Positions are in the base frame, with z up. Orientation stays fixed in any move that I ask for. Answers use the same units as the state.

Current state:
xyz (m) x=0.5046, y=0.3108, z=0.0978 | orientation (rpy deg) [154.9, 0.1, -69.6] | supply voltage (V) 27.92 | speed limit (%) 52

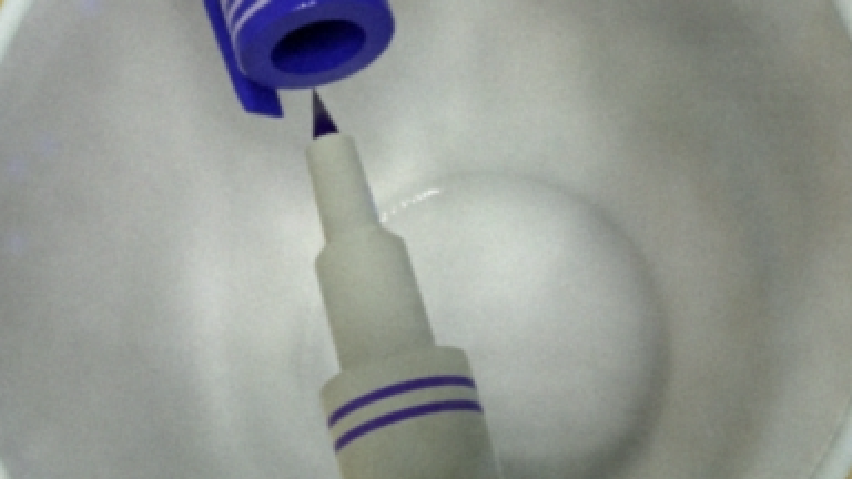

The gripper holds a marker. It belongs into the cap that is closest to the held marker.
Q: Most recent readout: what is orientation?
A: [154.9, 0.1, -69.6]
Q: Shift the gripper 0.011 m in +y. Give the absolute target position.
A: x=0.5046, y=0.3218, z=0.0978
